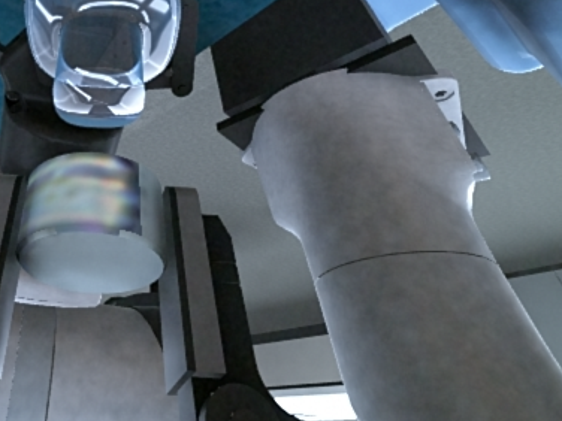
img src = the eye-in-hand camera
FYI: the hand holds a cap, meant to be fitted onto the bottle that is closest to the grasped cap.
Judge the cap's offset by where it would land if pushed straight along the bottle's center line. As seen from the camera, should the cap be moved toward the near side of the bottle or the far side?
near
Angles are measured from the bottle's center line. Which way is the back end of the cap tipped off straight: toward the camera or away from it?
The back end is tipped toward the camera.
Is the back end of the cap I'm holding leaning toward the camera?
Yes.
